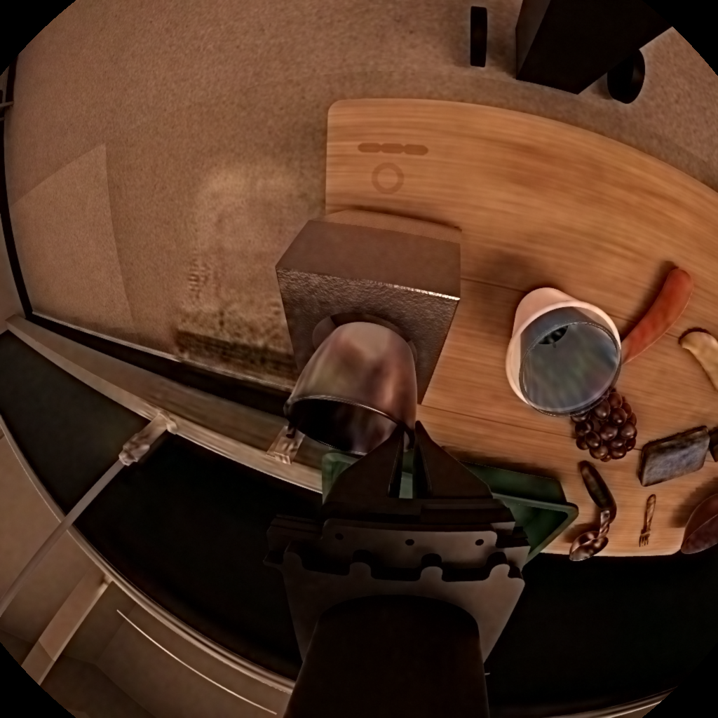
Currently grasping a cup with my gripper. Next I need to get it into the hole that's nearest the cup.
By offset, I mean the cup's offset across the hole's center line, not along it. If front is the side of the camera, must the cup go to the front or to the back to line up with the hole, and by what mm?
To the back, 11 mm.
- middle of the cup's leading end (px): [370, 348]
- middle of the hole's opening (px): [363, 351]
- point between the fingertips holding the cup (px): [410, 430]
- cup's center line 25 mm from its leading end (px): [361, 381]
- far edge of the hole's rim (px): [356, 378]
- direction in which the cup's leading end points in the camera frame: [0.24, -0.79, 0.56]
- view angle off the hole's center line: 53°
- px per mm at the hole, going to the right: 1.5
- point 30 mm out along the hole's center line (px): [352, 388]
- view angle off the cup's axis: 54°
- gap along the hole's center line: 5 mm
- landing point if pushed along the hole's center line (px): [372, 342]
